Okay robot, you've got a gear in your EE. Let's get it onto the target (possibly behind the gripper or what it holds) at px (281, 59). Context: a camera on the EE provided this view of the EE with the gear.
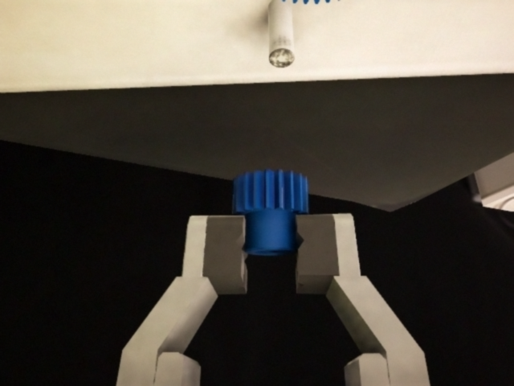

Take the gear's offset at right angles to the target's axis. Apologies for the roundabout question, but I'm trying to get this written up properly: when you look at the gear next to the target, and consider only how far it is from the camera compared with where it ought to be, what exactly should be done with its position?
Move it closer to the camera
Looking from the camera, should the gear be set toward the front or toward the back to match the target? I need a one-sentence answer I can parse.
It should be set toward the front.
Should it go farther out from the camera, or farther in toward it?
Farther in toward the camera, 12 mm.
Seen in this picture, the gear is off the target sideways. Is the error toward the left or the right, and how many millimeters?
Toward the left, 4 mm
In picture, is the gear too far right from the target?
No
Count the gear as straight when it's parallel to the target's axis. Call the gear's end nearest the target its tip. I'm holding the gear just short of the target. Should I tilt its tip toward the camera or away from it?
Away from the camera.
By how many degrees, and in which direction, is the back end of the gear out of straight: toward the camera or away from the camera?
9°, away from the camera
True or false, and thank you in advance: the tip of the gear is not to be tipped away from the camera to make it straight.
False
